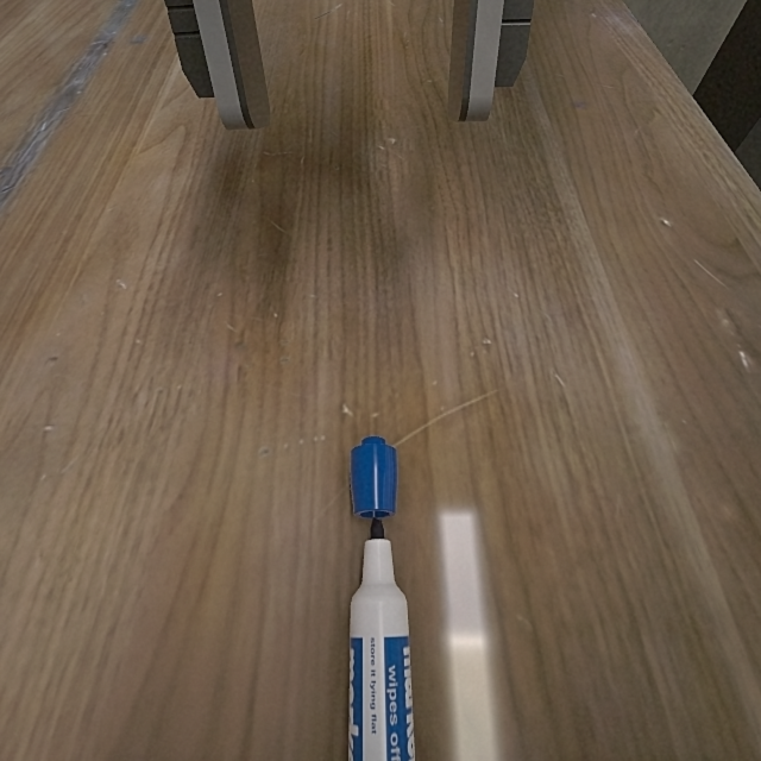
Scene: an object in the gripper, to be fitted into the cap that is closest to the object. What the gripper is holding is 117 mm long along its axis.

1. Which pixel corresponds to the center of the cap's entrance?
(374, 514)
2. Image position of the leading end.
(375, 515)
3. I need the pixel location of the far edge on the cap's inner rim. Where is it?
(374, 517)
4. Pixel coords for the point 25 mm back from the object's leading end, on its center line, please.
(377, 595)
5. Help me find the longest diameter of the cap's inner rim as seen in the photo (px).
30
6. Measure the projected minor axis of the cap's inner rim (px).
7
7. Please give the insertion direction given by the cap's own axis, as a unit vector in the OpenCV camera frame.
[-0.02, -0.87, 0.50]
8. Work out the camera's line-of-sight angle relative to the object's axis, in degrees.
78
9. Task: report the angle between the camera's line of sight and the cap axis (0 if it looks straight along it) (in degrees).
78
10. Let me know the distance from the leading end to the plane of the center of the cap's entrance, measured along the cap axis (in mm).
0.8
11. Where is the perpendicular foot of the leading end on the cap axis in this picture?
(374, 516)
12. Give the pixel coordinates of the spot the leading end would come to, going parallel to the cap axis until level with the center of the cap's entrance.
(375, 513)
